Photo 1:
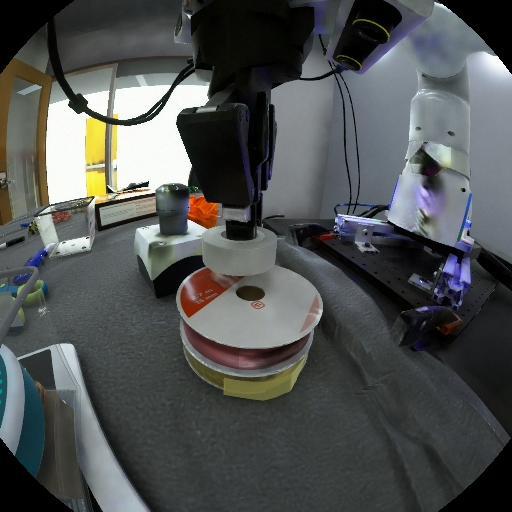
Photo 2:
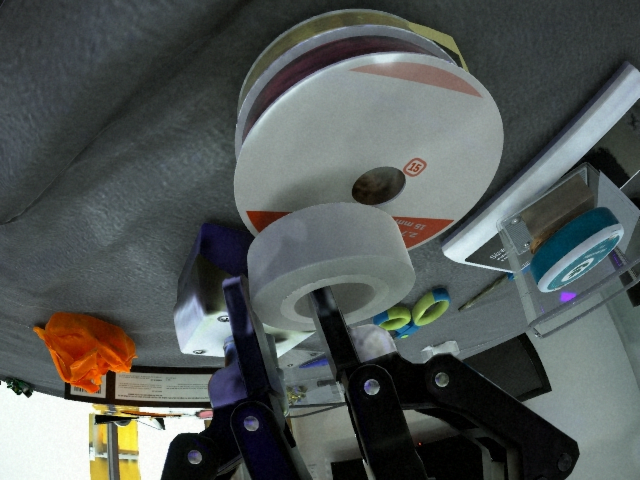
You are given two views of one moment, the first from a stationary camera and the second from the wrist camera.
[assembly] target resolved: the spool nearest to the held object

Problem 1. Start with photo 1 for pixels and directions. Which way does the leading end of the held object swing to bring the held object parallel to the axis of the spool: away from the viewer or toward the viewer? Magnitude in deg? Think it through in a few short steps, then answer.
If it were straight, the held object would be seen about 65° from end-on
It's seen about 65° from end-on
Its rear end leans 65 - 65 = 0°
Answer: 0°
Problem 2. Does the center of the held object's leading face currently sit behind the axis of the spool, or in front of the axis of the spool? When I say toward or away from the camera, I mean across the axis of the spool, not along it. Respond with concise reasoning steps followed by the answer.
Photo 1: leading end at (239, 258), spool at (250, 292)
Photo 2: leading end at (324, 253), spool at (379, 188)
Let g be the gap along the axis, d the offset away from photo 1's camera, and s the offset to the right in photo 1
s ≈ -9.4 mm
In photo 1 it looks 24.3 mm out along the axis: 0.83 g + 0.56 d + 0.02 s = 24.3
In photo 2 it looks -26.0 mm across the axis (right is positive): -0.99 d + 0.12 s = -26.0
Solving: g = 12.6 mm, d = 25.1 mm
Answer: Behind
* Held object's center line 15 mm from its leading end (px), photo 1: (239, 239)
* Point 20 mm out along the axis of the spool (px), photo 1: (252, 265)
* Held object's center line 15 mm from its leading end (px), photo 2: (333, 291)
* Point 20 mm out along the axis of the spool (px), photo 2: (397, 234)
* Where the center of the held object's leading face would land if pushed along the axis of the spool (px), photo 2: (318, 225)
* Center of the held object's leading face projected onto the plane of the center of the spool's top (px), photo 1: (238, 273)
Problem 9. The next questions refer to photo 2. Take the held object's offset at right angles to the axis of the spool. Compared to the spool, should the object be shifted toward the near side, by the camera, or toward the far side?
Toward the near side, 9.9 mm.
